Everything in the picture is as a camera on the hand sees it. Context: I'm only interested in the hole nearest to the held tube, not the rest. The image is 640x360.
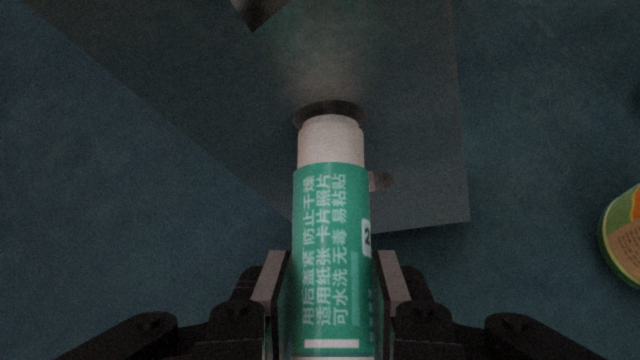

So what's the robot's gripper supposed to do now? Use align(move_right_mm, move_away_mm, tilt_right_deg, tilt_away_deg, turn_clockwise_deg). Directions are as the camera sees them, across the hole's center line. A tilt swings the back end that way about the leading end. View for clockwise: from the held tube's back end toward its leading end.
align(-0.1, 2.4, 3, -4, 0)
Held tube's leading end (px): (330, 126)
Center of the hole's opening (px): (329, 119)
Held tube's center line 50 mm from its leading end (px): (331, 279)
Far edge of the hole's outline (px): (330, 136)
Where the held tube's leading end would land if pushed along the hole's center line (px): (329, 116)
